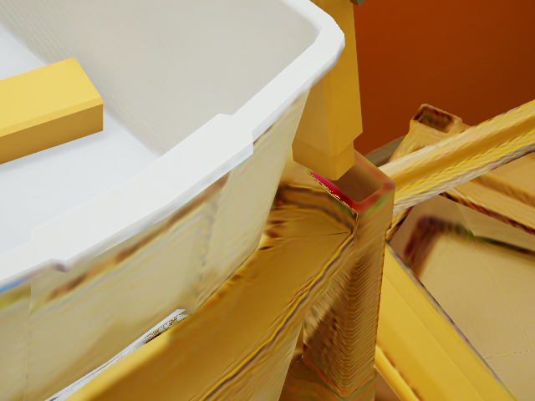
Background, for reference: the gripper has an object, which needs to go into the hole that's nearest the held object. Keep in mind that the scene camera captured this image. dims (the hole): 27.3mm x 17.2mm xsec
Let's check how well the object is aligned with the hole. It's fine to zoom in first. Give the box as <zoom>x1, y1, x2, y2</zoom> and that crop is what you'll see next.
<zoom>250, 30, 430, 210</zoom>
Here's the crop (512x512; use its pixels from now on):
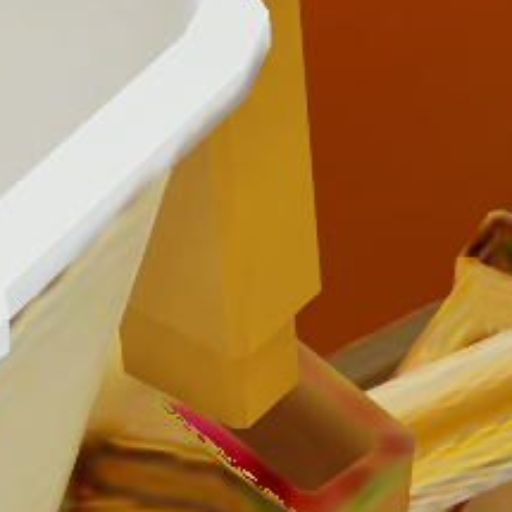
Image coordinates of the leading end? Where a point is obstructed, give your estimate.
(210, 371)
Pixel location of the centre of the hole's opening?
(287, 420)
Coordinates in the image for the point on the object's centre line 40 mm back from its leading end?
(191, 182)
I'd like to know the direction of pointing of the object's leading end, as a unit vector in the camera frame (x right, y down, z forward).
[0.09, 0.71, 0.70]
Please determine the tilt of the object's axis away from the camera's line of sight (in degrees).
47 degrees
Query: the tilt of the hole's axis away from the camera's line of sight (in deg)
41 degrees
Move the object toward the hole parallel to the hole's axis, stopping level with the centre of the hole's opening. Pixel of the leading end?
(209, 391)
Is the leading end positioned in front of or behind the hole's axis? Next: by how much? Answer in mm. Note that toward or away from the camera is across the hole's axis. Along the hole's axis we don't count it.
Behind, 5.0 mm
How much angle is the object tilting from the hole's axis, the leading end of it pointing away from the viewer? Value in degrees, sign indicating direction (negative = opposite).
-5
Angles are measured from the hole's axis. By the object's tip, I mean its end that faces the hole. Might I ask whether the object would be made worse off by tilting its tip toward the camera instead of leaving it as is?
Yes
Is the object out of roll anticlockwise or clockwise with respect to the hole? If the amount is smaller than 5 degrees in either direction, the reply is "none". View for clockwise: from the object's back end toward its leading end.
Anticlockwise
